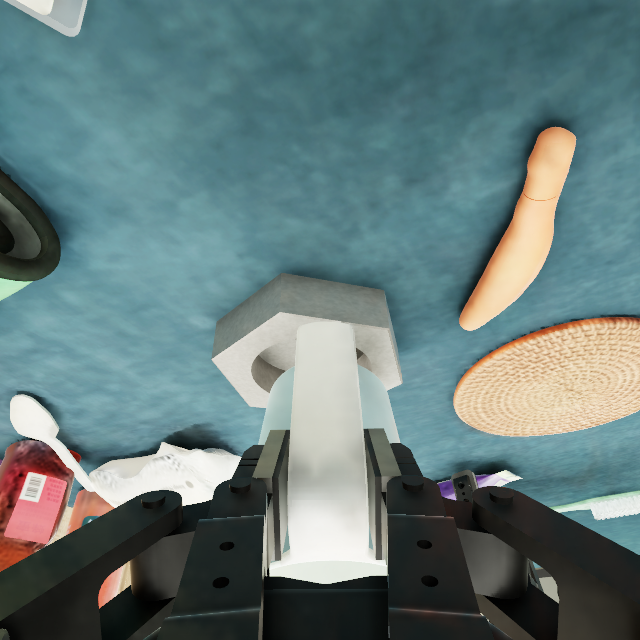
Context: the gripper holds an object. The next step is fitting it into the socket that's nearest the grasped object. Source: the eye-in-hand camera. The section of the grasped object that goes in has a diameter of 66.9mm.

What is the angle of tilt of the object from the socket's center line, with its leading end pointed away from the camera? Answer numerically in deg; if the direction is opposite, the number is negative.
+15
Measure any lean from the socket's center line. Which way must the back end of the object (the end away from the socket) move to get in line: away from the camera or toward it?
Away from the camera
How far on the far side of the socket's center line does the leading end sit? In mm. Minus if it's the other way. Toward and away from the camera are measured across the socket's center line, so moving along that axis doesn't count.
0
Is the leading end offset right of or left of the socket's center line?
Right
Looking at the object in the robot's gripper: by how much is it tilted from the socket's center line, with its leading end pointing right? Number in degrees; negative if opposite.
+1
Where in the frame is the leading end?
(328, 400)
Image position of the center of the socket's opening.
(311, 372)
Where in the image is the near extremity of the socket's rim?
(309, 337)
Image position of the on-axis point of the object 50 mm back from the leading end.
(329, 481)
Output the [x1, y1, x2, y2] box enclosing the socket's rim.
[251, 337, 371, 401]
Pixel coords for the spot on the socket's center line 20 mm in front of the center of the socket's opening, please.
(312, 404)
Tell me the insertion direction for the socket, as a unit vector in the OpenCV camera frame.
[-0.02, -0.79, 0.62]
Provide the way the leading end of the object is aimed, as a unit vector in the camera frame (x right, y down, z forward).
[0.01, -0.60, 0.80]
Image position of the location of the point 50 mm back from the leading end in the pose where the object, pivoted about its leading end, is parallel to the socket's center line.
(332, 494)
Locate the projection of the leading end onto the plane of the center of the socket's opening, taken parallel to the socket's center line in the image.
(327, 372)
